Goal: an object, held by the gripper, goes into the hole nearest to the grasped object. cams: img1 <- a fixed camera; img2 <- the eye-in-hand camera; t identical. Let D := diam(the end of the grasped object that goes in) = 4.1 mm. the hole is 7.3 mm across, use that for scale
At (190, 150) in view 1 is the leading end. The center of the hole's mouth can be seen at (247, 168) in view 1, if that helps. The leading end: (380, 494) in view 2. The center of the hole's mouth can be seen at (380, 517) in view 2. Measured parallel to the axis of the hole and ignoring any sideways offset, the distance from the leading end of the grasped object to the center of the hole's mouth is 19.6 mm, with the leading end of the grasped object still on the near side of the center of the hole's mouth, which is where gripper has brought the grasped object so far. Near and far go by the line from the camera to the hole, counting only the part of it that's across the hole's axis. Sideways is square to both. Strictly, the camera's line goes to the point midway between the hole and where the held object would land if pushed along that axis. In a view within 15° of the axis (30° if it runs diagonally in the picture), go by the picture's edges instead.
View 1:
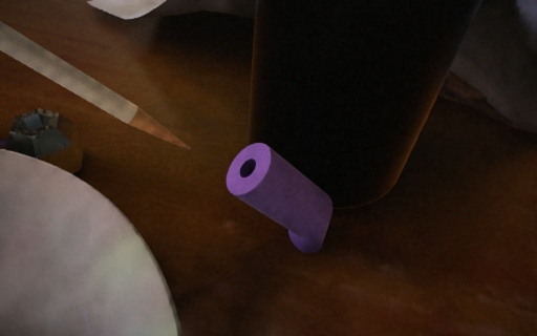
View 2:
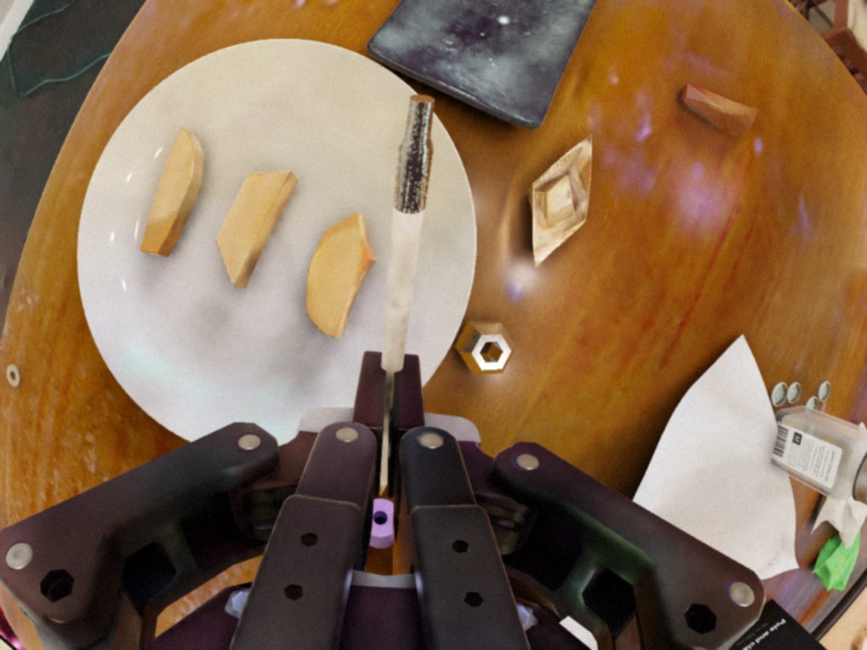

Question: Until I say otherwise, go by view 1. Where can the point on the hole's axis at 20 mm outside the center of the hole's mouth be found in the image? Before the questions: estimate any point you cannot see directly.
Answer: (205, 137)
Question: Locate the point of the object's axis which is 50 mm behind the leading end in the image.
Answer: (22, 48)
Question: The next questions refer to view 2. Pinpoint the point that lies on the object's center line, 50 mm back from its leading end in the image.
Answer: (384, 450)
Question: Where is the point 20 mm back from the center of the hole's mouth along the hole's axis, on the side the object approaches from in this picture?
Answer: (380, 508)
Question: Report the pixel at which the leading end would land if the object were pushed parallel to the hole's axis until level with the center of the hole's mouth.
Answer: (380, 504)
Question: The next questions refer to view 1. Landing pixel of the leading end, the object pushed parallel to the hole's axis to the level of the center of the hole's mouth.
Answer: (233, 178)
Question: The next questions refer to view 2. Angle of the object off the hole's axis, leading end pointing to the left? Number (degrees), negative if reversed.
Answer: 1
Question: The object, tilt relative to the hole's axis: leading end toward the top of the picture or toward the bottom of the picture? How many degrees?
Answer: Down, 4°
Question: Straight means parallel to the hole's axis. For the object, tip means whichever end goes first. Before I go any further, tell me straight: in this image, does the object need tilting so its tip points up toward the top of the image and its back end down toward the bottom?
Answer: Yes
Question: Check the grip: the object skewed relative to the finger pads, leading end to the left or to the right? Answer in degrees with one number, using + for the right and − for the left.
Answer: 0
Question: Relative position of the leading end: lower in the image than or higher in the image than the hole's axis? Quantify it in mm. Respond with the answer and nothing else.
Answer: Higher, 6.8 mm
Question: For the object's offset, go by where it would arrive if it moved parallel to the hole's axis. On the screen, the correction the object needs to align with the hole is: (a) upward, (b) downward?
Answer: (b) downward
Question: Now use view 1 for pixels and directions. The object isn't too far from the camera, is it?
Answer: Yes, it is.
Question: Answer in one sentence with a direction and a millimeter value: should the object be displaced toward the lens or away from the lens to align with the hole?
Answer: It should be displaced 3.6 mm toward the lens.
